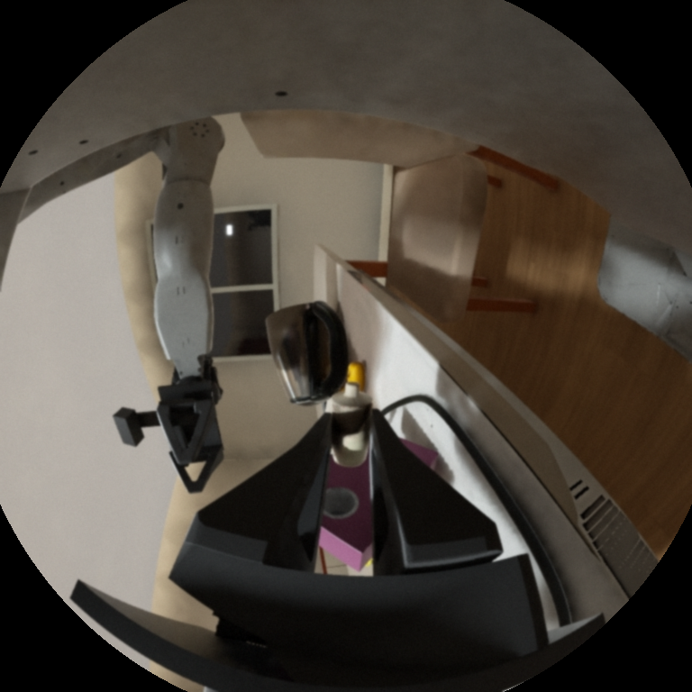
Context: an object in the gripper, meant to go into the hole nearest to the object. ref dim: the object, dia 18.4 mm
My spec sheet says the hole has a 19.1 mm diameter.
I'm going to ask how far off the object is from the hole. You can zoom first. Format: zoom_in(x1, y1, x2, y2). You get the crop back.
zoom_in(240, 350, 440, 550)
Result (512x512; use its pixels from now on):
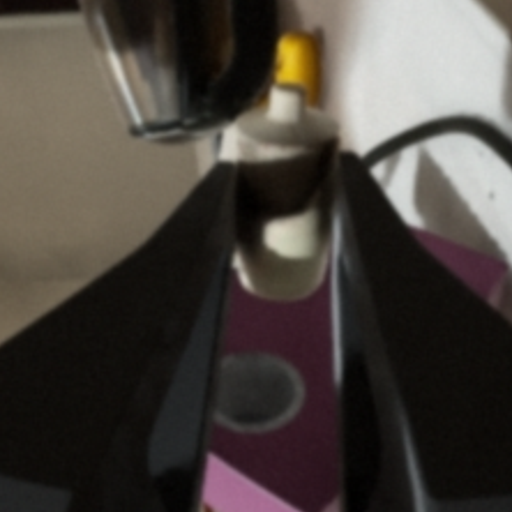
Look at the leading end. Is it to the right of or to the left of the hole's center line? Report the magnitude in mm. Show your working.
Leading end at (280, 277), hole at (251, 390)
Gap along the axis ≈ 37.0 mm
Pushed straight in, it lands at (277, 392)
Its miss has a component of 25.5 px to the right
Scale that way ≈ 4.53 px/mm
Offset = 25.5 / 4.53 = 5.6 mm
Final answer: right, 5.6 mm
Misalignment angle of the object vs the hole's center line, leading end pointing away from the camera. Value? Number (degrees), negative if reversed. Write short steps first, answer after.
If it were straight, the object would be seen about 46° from end-on
It's seen about 53° from end-on
Its back end leans 53 - 46 = 7° further from the camera, so its leading end points nearer to the camera
Final answer: -7
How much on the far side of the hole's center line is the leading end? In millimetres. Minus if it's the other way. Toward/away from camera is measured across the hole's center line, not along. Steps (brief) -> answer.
Leading end at (280, 277), hole at (251, 390)
Gap along the axis ≈ 37.0 mm
Pushed straight in, it lands at (277, 392)
Its miss has a component of 1.5 px nearer to the camera
Scale that way ≈ 3.42 px/mm
Offset = 1.5 / 3.42 = 0.4 mm
Final answer: -0.4
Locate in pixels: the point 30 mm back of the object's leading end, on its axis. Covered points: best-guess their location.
(287, 135)
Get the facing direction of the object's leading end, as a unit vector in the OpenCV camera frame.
[-0.03, 0.98, 0.22]
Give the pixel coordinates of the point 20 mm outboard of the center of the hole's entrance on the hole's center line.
(251, 333)
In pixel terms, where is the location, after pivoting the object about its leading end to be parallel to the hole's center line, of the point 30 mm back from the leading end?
(284, 144)
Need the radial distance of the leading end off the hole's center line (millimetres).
5.7 mm
